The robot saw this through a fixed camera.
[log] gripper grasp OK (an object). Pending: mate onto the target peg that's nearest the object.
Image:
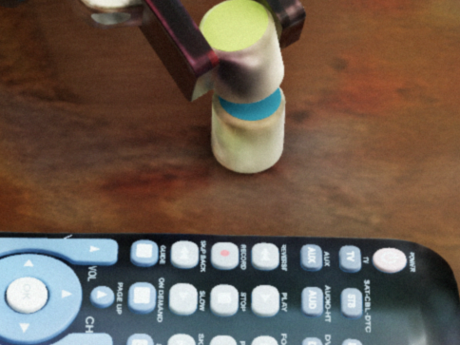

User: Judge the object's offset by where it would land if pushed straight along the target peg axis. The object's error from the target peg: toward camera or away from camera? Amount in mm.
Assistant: Away from camera, 2 mm.

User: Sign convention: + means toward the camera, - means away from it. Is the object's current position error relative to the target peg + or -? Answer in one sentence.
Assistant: The error is -.

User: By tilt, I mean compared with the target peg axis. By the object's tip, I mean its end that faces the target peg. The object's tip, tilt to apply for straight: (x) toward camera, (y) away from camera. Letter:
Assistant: x

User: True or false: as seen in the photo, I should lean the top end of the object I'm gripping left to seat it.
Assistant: False
